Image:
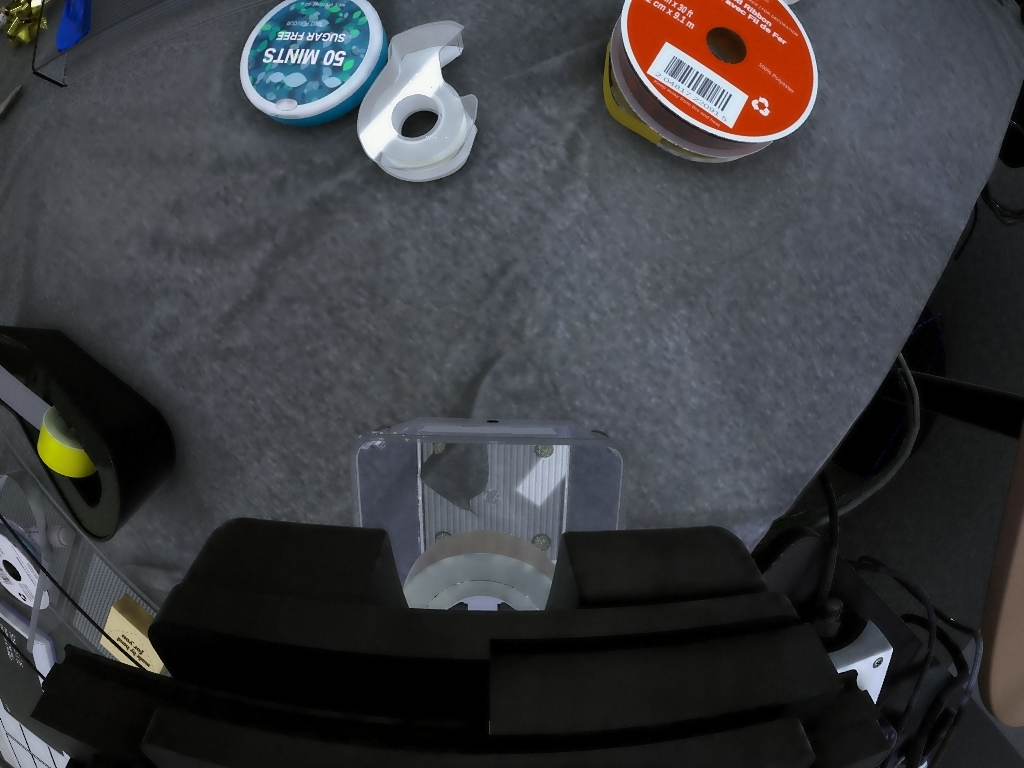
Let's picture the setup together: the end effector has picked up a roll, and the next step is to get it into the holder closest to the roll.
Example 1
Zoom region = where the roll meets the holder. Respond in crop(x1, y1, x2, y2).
crop(250, 318, 700, 768)
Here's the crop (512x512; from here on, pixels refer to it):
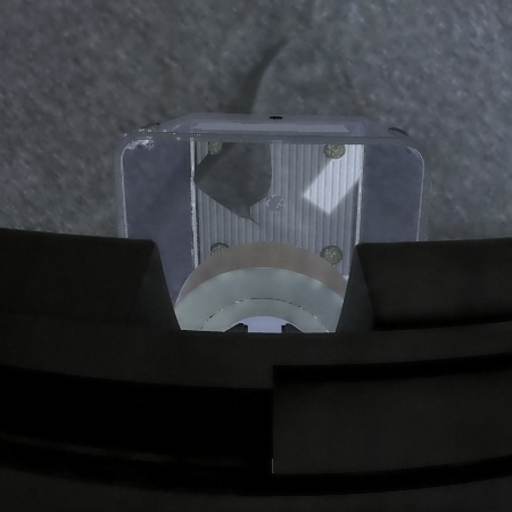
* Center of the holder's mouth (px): (270, 282)
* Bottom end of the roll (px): (266, 323)
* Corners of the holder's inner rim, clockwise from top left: (118, 138), (426, 144), (400, 390), (141, 384)
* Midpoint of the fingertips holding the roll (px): (266, 335)
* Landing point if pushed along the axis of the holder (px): (269, 283)
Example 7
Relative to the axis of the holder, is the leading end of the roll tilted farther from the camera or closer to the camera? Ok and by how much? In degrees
Farther, 3 deg
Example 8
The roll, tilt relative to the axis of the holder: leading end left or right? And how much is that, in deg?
0 deg
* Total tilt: 3 deg
